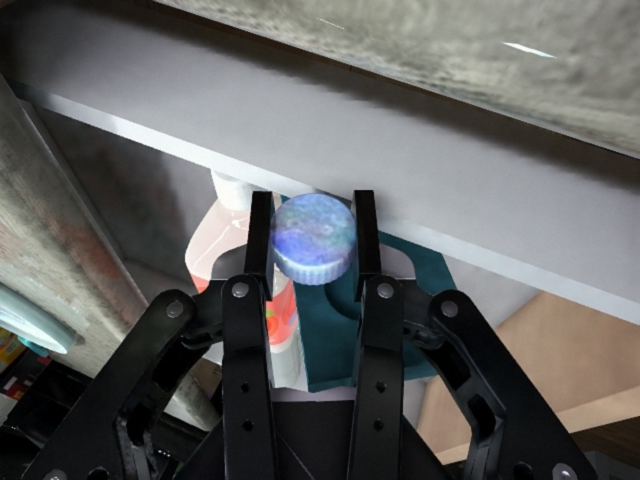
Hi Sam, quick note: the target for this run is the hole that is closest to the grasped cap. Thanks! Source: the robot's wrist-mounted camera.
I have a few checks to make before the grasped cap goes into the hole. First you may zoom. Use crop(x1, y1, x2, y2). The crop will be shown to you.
crop(160, 130, 440, 410)
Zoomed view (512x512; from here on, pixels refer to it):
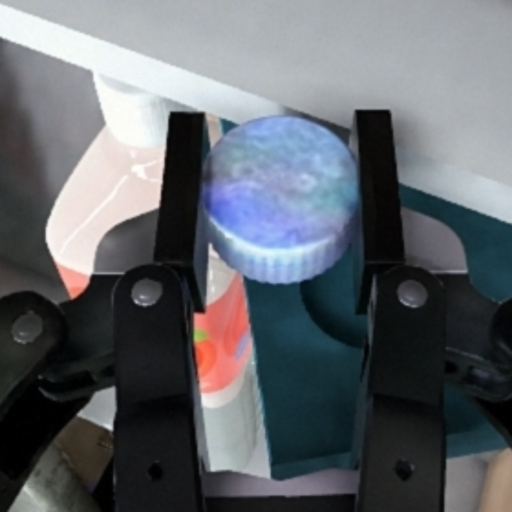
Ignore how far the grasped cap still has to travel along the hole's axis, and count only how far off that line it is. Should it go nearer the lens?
Yes
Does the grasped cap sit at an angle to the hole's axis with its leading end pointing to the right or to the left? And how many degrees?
2° left
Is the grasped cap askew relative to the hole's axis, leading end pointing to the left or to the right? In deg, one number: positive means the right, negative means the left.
-2
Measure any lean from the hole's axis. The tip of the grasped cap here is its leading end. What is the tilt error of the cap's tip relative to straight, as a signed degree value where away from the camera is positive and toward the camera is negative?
+7°
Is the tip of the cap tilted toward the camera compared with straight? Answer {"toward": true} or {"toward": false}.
{"toward": false}
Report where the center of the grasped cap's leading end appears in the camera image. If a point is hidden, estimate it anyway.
(280, 214)
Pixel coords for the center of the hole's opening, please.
(371, 283)
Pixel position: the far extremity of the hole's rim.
(372, 224)
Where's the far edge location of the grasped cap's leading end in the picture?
(286, 150)
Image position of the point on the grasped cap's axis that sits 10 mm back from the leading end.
(280, 190)
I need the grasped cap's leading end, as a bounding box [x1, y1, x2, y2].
[203, 150, 356, 284]
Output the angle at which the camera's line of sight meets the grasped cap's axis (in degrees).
29
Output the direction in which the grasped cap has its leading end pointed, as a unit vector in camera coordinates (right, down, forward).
[-0.01, 0.50, 0.87]
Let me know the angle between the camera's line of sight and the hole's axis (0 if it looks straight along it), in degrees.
31
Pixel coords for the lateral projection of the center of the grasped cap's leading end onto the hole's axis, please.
(380, 226)
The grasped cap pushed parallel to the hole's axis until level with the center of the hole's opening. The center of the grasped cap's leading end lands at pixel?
(282, 272)
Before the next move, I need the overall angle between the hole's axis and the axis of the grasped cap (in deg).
7
